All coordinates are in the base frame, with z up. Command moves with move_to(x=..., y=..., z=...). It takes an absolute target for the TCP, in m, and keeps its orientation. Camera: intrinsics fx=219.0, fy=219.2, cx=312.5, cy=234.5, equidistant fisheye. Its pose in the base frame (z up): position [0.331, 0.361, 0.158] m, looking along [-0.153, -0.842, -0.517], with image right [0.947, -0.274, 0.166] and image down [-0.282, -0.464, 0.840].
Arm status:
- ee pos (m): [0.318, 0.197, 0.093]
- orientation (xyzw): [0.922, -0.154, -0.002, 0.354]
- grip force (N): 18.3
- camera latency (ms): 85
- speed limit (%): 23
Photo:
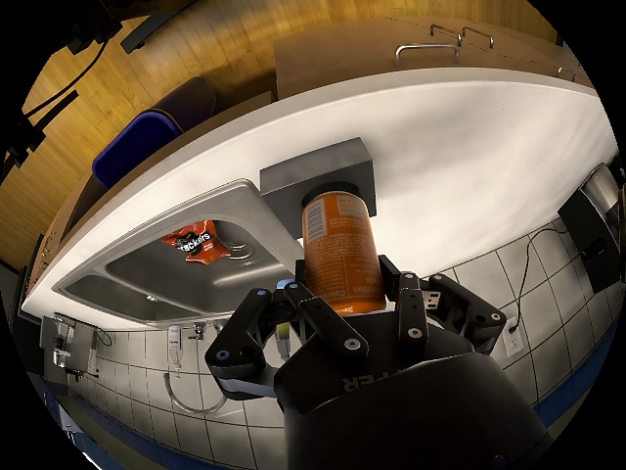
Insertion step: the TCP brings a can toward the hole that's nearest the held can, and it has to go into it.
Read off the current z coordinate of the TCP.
0.093 m
